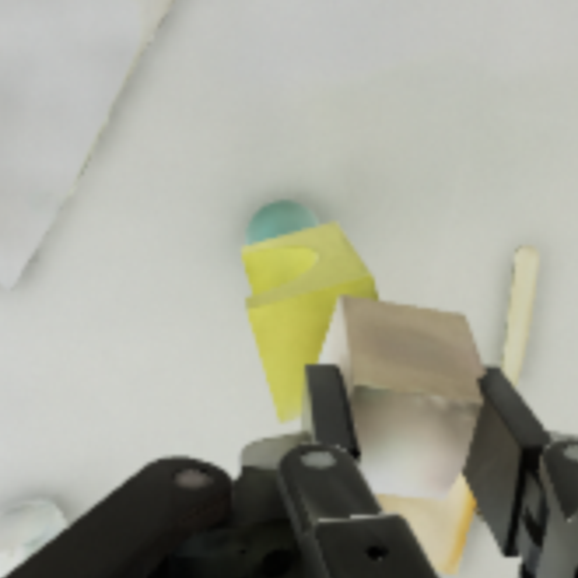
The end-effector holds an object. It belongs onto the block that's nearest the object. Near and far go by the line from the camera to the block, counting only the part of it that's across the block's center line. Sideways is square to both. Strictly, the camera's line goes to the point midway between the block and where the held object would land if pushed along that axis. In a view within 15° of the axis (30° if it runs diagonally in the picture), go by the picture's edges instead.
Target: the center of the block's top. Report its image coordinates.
(325, 352)
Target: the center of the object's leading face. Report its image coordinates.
(384, 354)
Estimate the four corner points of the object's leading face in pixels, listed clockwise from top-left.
(339, 292), (466, 312), (424, 408), (306, 393)
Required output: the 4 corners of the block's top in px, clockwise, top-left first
(245, 309), (373, 274), (401, 391), (279, 425)
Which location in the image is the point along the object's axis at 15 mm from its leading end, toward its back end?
(394, 401)
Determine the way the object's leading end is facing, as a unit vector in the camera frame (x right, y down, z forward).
[-0.01, -0.55, 0.83]
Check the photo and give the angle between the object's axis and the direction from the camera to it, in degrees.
40.8 deg
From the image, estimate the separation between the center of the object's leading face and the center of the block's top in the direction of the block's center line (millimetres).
8.1 mm
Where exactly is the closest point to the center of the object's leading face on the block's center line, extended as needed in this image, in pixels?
(330, 365)
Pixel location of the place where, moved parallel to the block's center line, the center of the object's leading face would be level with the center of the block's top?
(378, 341)
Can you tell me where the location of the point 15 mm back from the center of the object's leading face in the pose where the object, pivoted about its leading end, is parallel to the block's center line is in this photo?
(398, 380)
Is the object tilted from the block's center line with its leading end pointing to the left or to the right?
right
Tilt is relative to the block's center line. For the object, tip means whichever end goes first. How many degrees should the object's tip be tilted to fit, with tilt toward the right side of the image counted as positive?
-8.8°
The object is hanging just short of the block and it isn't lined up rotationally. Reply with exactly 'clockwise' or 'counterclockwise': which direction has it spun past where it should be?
clockwise
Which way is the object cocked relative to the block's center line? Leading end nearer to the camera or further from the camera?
nearer
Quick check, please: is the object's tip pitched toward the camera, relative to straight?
Yes
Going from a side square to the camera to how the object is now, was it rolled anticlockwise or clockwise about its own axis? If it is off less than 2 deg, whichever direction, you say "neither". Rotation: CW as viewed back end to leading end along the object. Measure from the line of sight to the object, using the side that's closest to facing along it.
clockwise
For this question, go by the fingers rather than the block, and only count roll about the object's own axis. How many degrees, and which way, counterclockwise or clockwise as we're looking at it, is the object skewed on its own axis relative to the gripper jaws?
10.0 degrees clockwise
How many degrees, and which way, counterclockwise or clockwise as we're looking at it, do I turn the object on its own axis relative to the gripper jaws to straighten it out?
10.0 degrees counterclockwise
